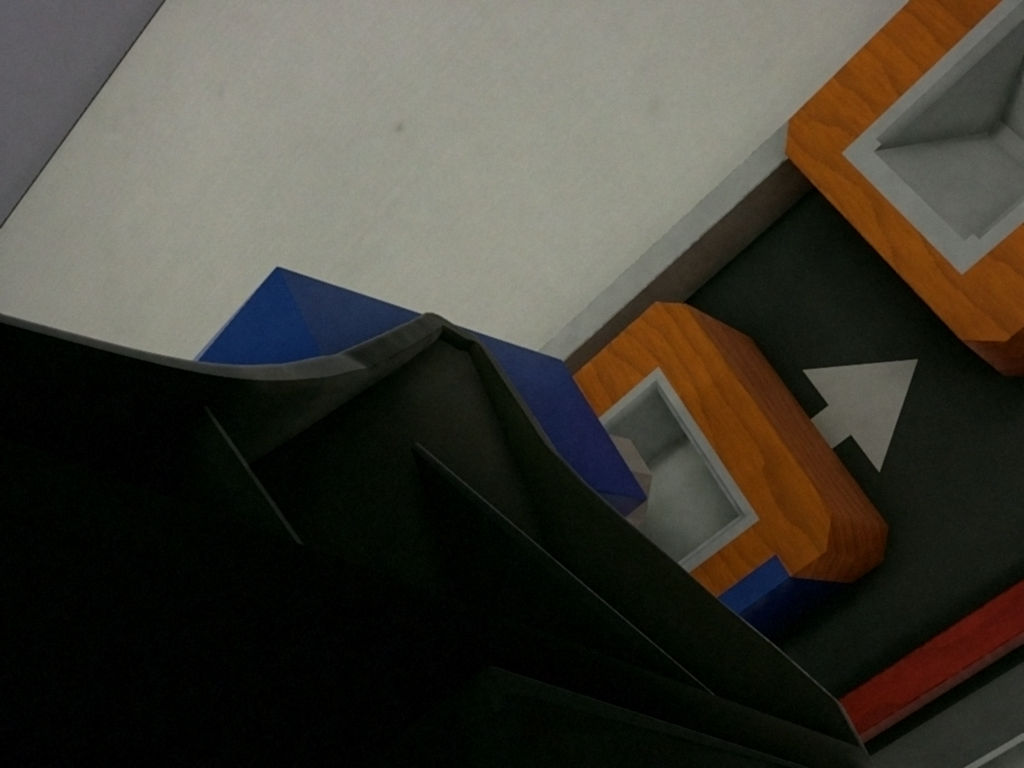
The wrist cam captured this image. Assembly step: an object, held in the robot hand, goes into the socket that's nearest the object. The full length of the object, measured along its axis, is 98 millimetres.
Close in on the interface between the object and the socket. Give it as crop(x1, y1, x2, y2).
crop(480, 340, 880, 740)
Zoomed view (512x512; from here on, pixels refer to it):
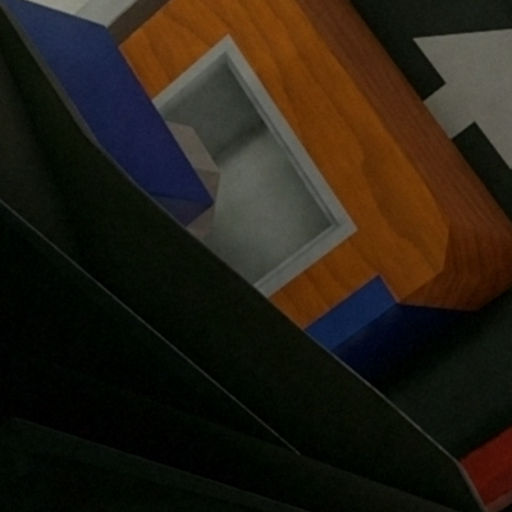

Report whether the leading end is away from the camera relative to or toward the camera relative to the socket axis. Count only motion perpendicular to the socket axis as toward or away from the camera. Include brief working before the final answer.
Leading end at [157, 191], socket at [199, 201]
Gap along the axis ≈ 16.5 mm
Pushed straight in, it lands at [213, 202]
Its miss has a component of 13.6 px toward the camera
Scale that way ≈ 5.56 px/mm
Offset = 13.6 / 5.56 = 2.4 mm
So: toward

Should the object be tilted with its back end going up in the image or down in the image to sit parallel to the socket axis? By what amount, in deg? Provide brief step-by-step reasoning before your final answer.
Leading end at [157, 191]
10 mm back along its center line: [121, 185]
If it were straight, that would be at [120, 183]
The difference has a component of 1.5 px down in the image
At about 7.12 px/mm, that's 1.5 / 7.12 = 0.2 mm
Its back end leans asin(0.2 / 10) = 1° that way, so its leading end points up in the image
So: up, 1°
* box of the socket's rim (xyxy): [80, 55, 336, 349]
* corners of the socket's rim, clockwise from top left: [80, 179], [224, 55], [336, 225], [173, 349]
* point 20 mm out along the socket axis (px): [130, 187]
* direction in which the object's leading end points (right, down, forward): [0.58, 0.16, 0.80]
